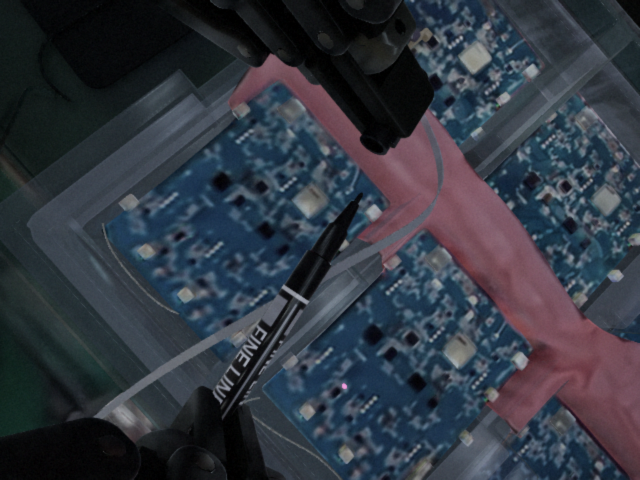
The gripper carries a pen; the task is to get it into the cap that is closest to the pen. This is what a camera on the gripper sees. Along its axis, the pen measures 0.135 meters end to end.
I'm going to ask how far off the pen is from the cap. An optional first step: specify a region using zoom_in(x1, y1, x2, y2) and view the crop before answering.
zoom_in(310, 130, 470, 290)
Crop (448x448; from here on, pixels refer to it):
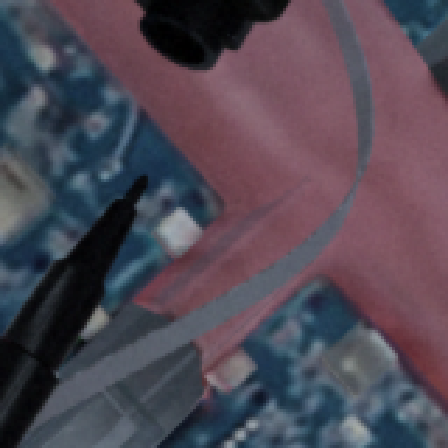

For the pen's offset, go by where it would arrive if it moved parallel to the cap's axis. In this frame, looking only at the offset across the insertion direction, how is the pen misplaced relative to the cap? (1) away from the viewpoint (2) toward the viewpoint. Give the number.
2

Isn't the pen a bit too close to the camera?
Yes

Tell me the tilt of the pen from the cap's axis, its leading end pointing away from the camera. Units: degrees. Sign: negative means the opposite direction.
-1

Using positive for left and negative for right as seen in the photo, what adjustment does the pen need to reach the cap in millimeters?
+6 mm

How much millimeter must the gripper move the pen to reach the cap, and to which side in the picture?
6 mm to the left
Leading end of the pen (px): (146, 176)
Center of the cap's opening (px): (177, 42)
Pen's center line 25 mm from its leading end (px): (33, 347)
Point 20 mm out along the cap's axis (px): (92, 171)
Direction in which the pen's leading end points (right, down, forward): [0.55, -0.82, 0.14]

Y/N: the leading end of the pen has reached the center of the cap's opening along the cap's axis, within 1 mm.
No
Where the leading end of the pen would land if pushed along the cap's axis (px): (220, 61)
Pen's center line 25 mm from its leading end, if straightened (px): (35, 348)
